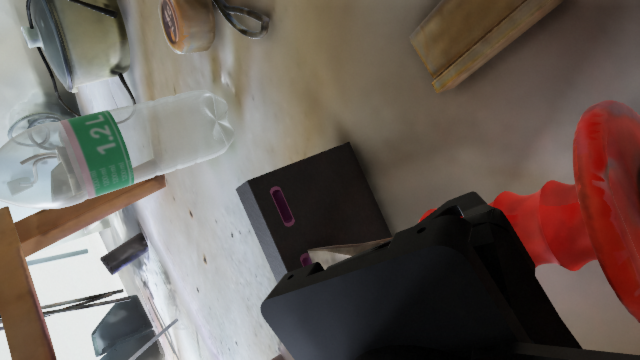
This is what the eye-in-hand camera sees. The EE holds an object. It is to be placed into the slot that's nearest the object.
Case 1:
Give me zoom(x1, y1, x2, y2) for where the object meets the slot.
zoom(280, 200, 380, 300)
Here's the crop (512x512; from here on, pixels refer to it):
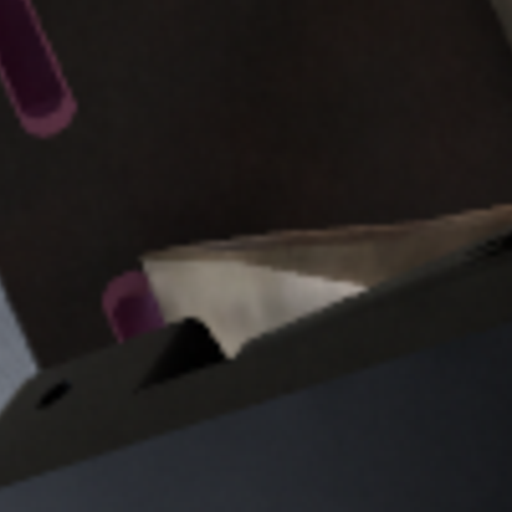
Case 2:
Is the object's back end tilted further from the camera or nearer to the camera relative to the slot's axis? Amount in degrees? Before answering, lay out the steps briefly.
Leading end at (174, 336)
20 mm back along its center line: (262, 322)
If it were straight, that would be at (246, 326)
The difference has a component of 16.7 px further from the camera
At about 6.8 px/mm, that's 16.7 / 6.8 = 2.5 mm
Its back end leans asin(2.5 / 20) = 7° that way, so its leading end points nearer to the camera
Final answer: 7 degrees further
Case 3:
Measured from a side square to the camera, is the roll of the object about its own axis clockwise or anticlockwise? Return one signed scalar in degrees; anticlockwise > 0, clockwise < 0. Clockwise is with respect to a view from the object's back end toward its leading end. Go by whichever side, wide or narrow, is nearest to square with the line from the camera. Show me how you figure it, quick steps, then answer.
Across its leading end, its midline runs from (141, 258) to (206, 415)
Square to the camera, that would run from (161, 251) to (186, 422)
So it's rolled about 17° anticlockwise
Final answer: 17
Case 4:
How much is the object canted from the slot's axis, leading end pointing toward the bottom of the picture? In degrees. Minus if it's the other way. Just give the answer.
1
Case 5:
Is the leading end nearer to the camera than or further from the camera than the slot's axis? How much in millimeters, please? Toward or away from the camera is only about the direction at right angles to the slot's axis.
0.6 mm nearer
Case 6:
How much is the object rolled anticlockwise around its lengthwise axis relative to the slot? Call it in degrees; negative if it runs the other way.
-1
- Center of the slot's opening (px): (165, 376)
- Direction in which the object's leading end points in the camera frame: [-0.58, 0.25, 0.78]
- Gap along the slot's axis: 4.9 mm
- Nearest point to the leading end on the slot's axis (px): (182, 374)
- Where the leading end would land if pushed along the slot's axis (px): (157, 338)
